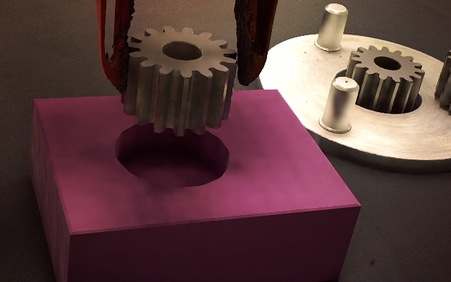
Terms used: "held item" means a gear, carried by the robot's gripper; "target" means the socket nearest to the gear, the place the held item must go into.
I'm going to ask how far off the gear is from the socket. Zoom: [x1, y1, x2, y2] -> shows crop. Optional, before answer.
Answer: [30, 42, 270, 282]
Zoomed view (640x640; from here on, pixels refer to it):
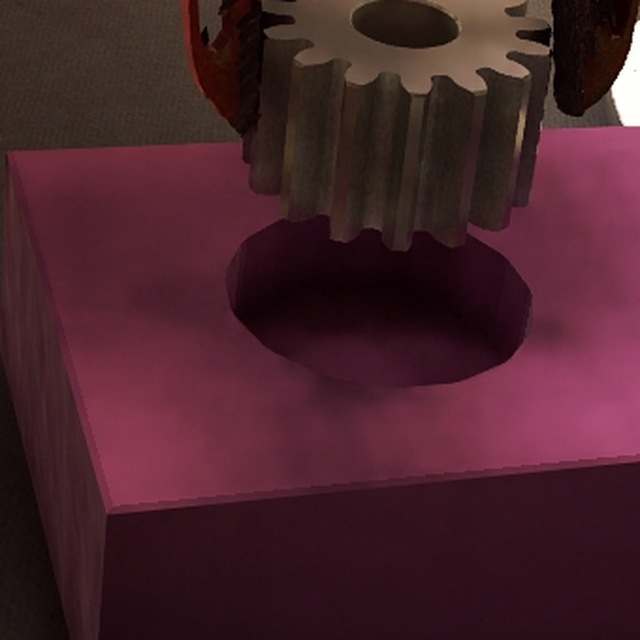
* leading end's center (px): [387, 173]
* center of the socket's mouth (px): [381, 292]
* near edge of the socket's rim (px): [367, 385]
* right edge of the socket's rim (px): [535, 314]
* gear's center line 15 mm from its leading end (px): [398, 83]
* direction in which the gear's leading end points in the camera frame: [-0.13, 0.83, 0.53]
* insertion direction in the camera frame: [-0.15, 0.82, 0.55]
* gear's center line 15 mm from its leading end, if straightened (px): [400, 84]
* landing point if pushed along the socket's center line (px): [371, 284]
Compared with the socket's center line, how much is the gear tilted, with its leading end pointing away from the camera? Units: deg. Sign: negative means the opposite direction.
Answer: -0.9
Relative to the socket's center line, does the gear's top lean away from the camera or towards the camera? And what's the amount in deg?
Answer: 0.9 degrees away
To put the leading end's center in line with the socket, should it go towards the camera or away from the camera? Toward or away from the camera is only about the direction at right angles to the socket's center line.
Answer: towards
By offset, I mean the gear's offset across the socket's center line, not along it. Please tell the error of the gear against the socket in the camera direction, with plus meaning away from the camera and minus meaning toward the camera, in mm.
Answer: +2 mm
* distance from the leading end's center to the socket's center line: 2 mm
